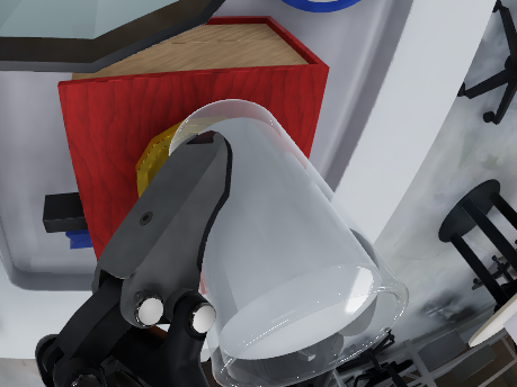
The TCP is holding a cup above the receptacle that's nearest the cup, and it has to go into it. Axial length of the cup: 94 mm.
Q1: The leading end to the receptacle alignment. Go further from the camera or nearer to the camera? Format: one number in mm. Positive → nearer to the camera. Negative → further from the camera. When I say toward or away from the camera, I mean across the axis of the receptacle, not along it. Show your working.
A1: Leading end at (224, 147), receptacle at (204, 179)
Gap along the axis ≈ 5.8 mm
Pushed straight in, it lands at (221, 139)
Its miss has a component of 31.1 px nearer to the camera
Scale that way ≈ 1.67 px/mm
Offset = 31.1 / 1.67 = 18.6 mm
Final answer: -18.6
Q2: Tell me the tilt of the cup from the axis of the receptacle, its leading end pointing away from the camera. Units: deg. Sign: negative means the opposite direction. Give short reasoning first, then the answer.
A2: If it were straight, the cup would be seen about 40° from end-on
It's seen about 39° from end-on
Its back end leans 40 - 39 = 1° nearer to the camera, so its leading end points further from the camera
Final answer: +1
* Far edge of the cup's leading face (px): (237, 184)
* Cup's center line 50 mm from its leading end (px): (264, 234)
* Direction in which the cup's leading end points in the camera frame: [-0.26, -0.53, 0.80]
